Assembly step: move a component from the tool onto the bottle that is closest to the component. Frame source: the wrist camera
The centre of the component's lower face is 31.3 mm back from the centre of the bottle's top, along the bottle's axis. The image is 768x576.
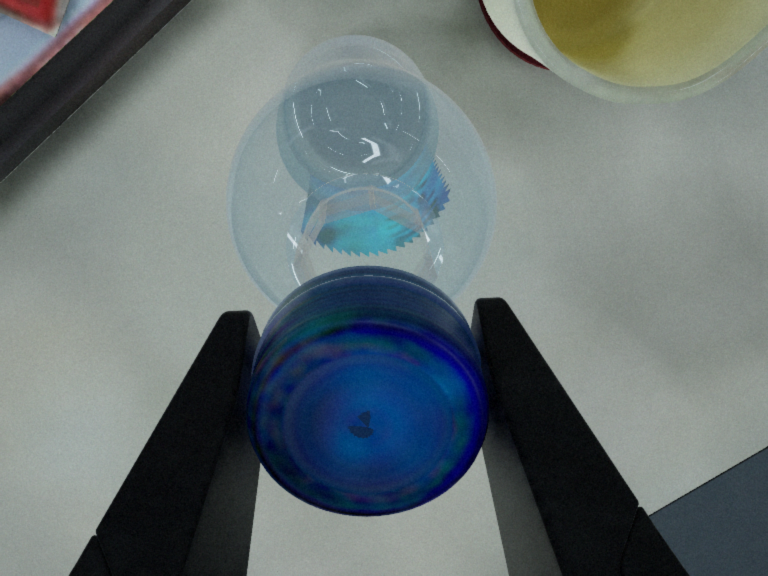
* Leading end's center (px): [367, 364]
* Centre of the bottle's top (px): [365, 271]
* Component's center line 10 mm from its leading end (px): [368, 402]
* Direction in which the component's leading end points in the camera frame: [-0.03, -0.41, 0.91]
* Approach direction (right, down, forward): [-0.05, -0.41, 0.91]
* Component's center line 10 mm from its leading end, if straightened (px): [369, 402]
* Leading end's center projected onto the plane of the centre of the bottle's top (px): [363, 280]
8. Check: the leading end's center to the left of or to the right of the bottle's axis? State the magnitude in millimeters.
0.6 mm left
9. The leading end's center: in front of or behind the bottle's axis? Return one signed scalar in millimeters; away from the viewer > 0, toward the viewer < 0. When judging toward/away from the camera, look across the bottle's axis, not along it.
1.9
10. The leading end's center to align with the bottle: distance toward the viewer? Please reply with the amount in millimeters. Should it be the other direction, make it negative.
1.9
